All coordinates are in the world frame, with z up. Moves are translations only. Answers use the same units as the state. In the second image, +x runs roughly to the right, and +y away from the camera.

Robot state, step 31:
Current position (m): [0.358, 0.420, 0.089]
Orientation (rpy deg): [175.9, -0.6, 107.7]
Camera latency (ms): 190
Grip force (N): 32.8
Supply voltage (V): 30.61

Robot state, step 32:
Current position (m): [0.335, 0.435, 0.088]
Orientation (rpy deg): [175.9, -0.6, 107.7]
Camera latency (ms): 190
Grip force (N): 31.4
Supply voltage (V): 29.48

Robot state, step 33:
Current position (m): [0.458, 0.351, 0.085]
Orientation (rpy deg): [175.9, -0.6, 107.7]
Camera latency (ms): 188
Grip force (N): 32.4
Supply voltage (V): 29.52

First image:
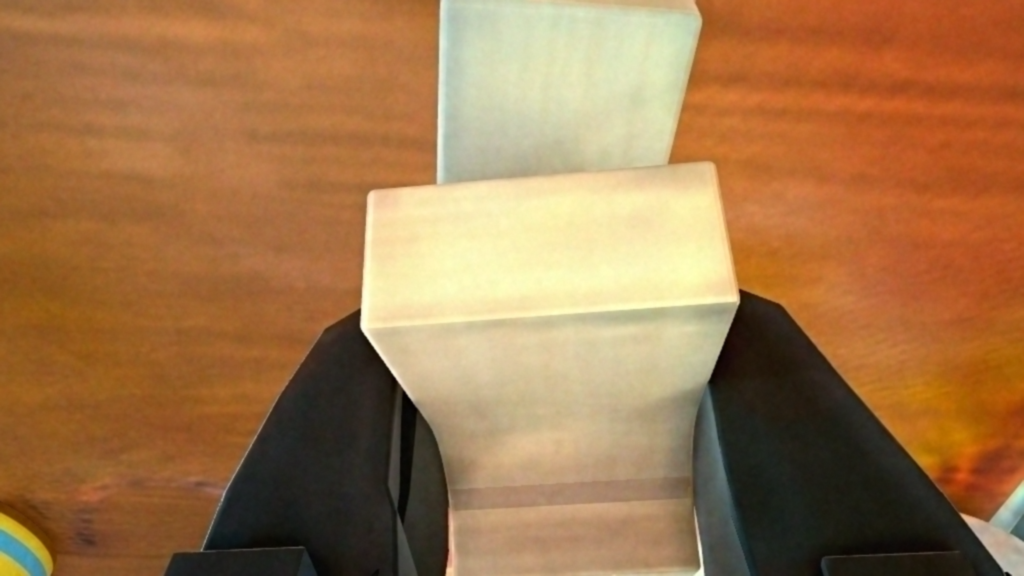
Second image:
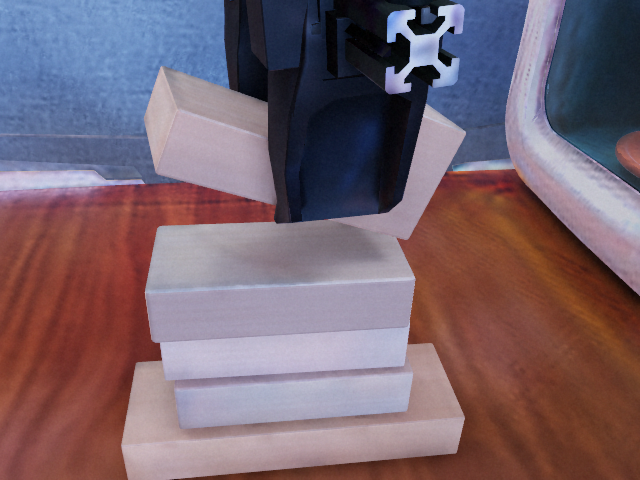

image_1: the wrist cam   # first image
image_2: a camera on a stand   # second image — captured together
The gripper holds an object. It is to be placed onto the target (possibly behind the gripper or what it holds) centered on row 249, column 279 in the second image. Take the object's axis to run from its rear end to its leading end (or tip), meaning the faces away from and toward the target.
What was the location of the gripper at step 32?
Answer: [0.335, 0.435, 0.088]
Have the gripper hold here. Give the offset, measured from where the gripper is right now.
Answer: [0.000, 0.000, 0.000]
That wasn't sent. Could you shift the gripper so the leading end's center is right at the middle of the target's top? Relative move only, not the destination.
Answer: [0.000, -0.001, -0.018]
